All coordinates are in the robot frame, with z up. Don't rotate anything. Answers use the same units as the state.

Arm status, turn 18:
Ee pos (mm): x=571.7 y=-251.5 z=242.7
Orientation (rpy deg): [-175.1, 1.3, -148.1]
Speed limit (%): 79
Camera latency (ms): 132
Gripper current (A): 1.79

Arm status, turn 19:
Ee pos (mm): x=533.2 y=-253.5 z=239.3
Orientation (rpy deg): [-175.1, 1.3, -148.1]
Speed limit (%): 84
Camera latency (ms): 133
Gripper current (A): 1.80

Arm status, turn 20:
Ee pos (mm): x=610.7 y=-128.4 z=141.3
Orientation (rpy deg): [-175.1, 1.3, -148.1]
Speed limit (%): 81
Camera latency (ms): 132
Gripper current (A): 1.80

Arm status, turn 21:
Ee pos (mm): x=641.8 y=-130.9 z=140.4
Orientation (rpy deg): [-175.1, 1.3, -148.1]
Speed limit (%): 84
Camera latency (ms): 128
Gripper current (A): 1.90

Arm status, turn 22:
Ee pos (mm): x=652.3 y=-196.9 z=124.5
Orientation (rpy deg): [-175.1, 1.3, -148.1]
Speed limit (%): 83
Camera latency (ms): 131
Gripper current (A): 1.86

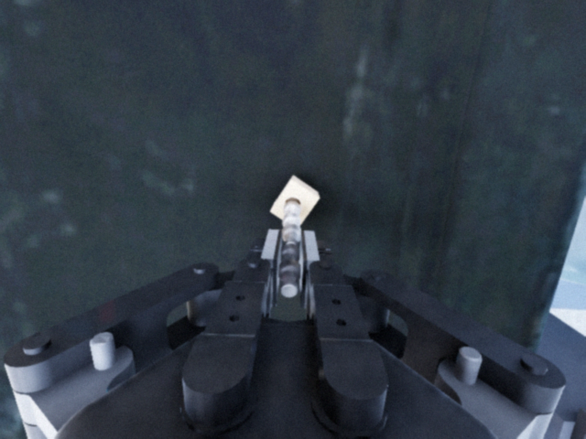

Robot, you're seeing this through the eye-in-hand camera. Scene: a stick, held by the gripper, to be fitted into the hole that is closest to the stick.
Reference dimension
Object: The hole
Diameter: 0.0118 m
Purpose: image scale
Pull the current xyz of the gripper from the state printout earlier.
x=652.3 y=-196.9 z=124.5
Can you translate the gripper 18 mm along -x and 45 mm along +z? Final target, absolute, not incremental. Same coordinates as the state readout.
x=634.3 y=-196.9 z=169.5
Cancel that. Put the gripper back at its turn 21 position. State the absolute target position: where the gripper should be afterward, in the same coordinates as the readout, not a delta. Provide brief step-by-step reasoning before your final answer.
Now at x=652.3 y=-196.9 z=124.5
Move by x=-10.5 y=66.0 z=15.9
x: 652.3 - 10.5 = 641.8
y: -196.9 + 66.0 = -130.9
z: 124.5 + 15.9 = 140.4
Answer: x=641.8 y=-130.9 z=140.4
